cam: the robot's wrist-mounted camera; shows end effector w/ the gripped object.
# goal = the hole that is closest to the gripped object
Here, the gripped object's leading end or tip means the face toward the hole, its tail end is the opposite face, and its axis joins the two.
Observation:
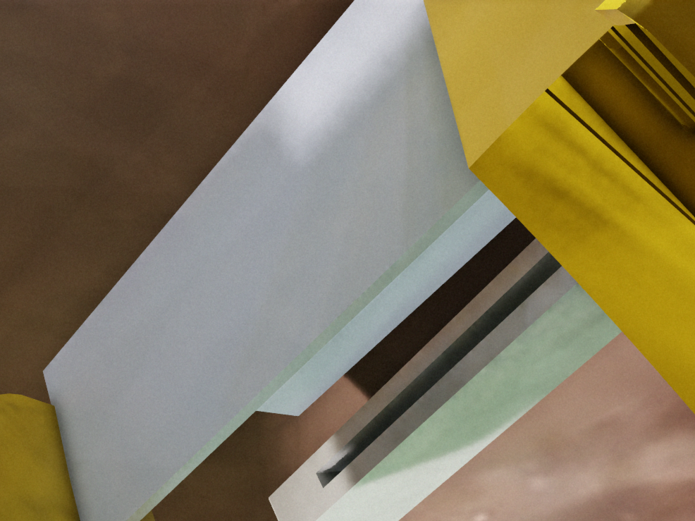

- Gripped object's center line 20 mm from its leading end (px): (327, 244)
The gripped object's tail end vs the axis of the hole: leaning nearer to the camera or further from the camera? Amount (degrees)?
0°
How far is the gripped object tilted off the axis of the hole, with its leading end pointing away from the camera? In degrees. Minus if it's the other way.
0
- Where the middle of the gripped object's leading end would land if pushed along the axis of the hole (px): (463, 282)
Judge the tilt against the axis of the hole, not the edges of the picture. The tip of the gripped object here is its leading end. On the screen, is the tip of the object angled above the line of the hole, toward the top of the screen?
No
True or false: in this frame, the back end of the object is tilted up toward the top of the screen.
True
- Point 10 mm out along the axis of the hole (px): (405, 347)
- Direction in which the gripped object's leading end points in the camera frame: [0.66, 0.18, 0.73]
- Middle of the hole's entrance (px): (456, 351)
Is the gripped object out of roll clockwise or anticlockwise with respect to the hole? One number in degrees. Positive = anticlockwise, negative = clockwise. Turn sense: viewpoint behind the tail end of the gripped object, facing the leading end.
-1
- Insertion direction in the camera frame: [0.67, 0.11, 0.73]
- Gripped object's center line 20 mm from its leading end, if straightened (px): (324, 258)
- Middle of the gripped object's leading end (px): (441, 278)
